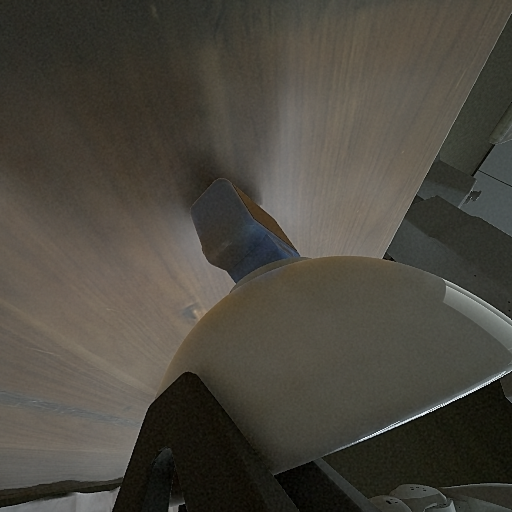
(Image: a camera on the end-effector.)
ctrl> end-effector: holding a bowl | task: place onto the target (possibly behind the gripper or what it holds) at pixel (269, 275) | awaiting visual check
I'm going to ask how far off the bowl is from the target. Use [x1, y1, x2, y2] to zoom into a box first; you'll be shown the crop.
[120, 190, 400, 470]
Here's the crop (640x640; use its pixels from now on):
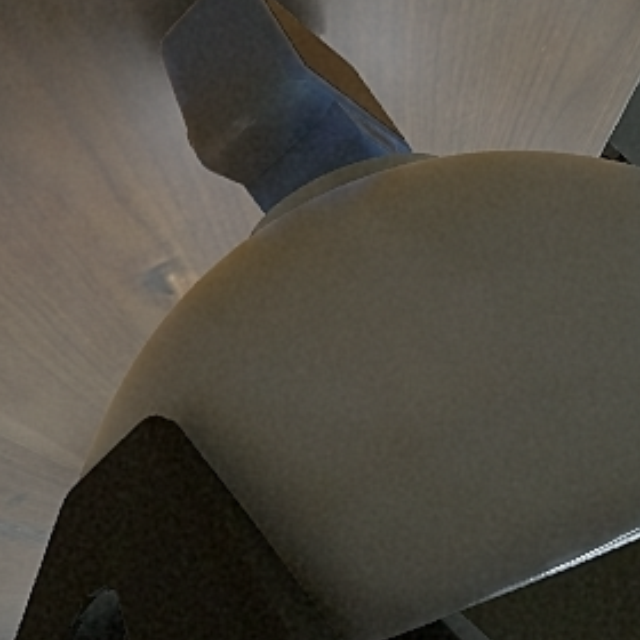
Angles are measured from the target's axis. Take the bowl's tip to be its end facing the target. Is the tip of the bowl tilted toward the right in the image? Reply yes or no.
yes
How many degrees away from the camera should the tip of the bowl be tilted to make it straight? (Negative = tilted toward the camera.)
4°
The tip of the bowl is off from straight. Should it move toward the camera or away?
away
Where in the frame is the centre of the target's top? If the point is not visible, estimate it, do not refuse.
(341, 194)
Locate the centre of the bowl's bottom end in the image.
(355, 223)
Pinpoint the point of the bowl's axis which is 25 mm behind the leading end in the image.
(396, 320)
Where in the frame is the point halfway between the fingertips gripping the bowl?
(164, 453)
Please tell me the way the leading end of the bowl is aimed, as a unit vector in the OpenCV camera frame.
[-0.31, -0.77, 0.55]
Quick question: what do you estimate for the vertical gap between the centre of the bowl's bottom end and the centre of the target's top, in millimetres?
8 mm
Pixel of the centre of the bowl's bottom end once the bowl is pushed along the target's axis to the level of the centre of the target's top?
(341, 198)
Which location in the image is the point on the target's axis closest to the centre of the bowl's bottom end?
(355, 219)
